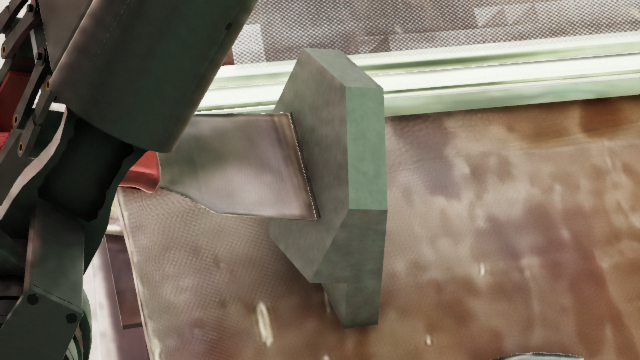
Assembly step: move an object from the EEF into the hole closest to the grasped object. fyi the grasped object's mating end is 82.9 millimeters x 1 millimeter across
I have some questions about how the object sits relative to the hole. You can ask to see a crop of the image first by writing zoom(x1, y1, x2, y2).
zoom(90, 0, 350, 260)
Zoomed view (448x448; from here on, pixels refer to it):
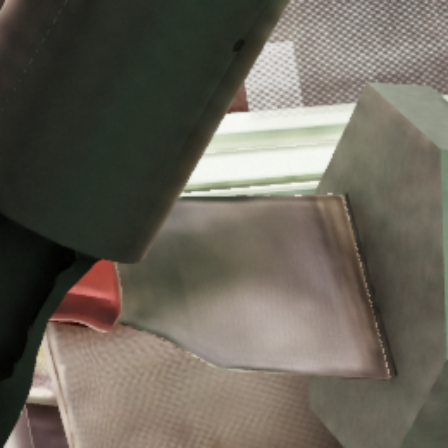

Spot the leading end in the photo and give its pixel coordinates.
[366, 286]

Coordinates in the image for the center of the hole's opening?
[371, 283]

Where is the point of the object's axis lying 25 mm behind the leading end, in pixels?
[300, 284]

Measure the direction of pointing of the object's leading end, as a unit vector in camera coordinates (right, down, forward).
[0.92, 0.02, 0.38]

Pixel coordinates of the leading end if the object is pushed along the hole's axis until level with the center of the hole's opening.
[368, 286]

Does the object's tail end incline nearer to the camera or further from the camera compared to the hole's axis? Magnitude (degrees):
0°

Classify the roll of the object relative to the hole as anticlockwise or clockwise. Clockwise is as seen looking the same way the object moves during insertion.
Clockwise
